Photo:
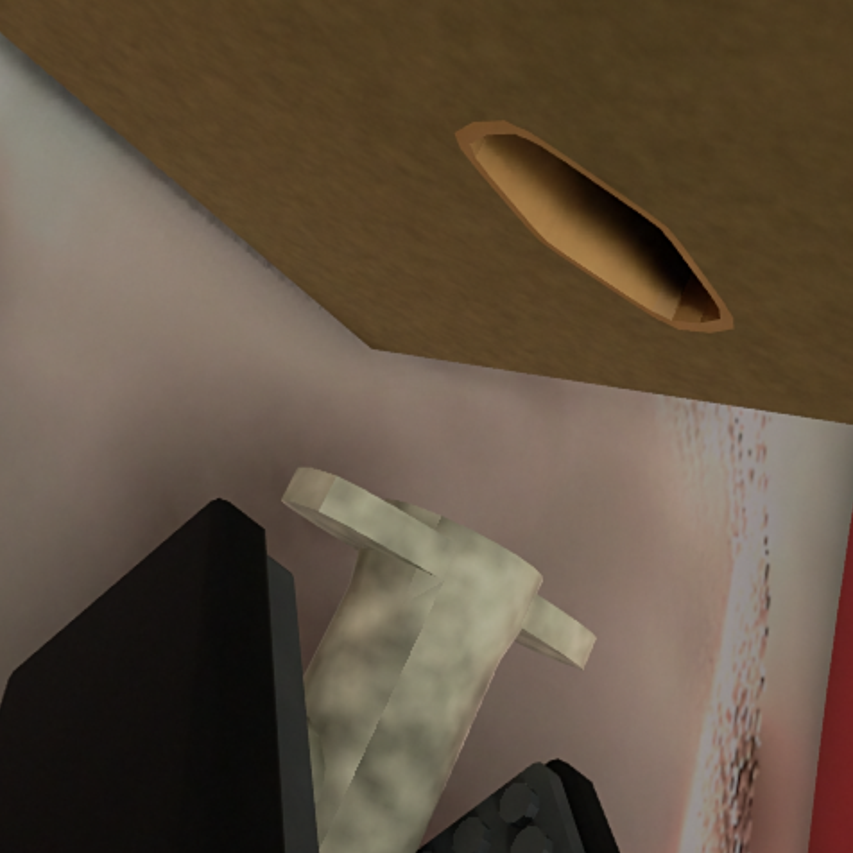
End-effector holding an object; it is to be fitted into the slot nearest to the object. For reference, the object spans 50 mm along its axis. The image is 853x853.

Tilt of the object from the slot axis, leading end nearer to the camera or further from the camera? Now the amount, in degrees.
nearer, 1 degree
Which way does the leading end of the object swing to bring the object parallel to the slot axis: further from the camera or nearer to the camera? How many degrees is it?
further, 1 degree
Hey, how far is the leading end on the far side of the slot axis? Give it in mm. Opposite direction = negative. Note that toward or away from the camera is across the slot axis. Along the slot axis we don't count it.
-6.9
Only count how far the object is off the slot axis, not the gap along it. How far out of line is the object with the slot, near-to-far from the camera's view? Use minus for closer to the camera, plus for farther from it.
-6.9 mm
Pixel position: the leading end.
[461, 540]
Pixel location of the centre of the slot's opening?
[600, 235]
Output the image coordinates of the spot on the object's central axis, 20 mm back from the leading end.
[355, 769]
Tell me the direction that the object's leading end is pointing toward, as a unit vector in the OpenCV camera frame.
[0.44, -0.84, 0.32]
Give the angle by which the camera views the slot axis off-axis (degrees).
64 degrees
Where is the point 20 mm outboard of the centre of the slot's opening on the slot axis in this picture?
[522, 406]
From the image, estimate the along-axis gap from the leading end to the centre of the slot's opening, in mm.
35.2 mm
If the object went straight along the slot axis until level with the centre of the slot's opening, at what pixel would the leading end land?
[612, 205]
